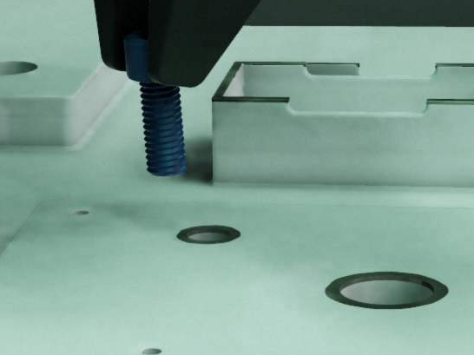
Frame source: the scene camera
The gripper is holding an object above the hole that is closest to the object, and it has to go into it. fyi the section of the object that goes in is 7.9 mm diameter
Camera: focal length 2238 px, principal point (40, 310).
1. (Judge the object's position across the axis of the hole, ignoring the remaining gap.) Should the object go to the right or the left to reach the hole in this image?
The right
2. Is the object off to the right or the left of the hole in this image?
The left
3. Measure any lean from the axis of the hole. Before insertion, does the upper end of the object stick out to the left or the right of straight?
left
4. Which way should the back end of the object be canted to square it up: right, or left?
It should be canted right.
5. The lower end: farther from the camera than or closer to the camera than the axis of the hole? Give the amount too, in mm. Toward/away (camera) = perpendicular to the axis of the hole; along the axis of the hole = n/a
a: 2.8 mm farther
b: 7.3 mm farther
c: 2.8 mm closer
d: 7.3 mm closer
a
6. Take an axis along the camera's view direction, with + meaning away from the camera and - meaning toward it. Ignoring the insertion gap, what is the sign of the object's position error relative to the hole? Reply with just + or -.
+
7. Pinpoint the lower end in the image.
(166, 170)
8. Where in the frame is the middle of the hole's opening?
(208, 234)
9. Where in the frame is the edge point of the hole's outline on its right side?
(231, 234)
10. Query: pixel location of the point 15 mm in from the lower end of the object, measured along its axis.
(160, 98)
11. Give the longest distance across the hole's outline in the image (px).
45 px
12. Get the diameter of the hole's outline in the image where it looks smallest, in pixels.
13 px
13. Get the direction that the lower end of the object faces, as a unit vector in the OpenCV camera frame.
[0.10, 0.92, 0.37]
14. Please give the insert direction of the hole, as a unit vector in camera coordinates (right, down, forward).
[0.04, 0.95, 0.32]
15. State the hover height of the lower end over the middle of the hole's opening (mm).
12.7 mm
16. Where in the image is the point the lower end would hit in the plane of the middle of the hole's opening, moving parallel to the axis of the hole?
(168, 231)
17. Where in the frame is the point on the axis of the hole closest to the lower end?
(207, 173)
